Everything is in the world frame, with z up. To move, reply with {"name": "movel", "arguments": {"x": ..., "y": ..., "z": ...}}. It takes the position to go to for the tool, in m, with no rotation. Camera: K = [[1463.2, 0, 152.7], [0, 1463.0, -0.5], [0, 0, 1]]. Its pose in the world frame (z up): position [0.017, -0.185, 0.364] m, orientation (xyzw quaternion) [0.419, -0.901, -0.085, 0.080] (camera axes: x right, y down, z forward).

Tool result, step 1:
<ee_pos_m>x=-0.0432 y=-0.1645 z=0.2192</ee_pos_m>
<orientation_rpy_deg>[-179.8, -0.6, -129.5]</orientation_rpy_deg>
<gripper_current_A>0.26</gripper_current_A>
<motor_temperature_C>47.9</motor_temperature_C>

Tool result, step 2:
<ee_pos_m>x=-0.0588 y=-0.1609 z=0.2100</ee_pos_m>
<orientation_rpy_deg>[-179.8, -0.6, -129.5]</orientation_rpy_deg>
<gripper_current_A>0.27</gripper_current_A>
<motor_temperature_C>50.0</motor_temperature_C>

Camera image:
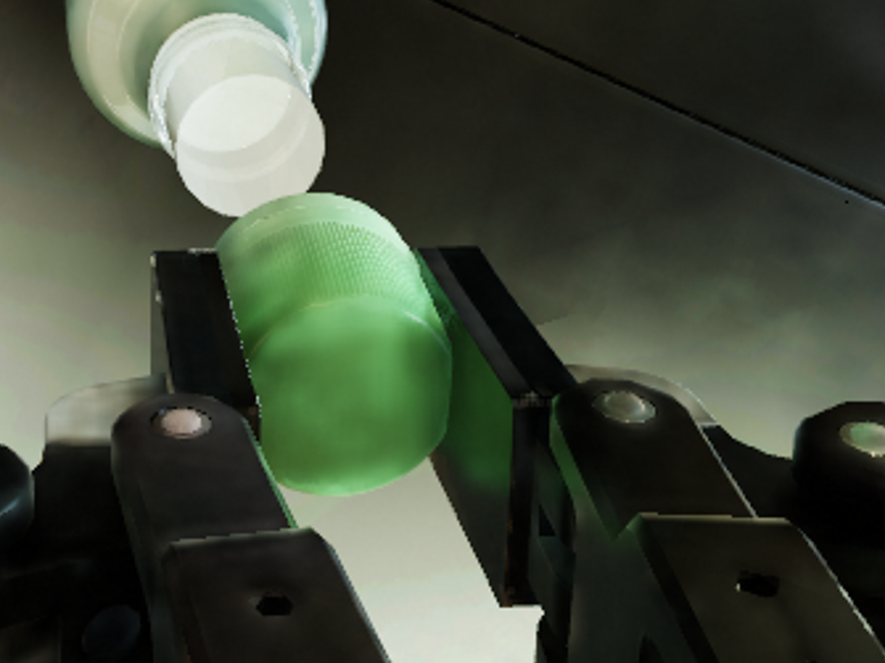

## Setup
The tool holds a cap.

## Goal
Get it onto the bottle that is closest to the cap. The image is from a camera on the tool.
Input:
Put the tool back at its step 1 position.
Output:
{"name": "movel", "arguments": {"x": -0.0432, "y": -0.1645, "z": 0.2192}}
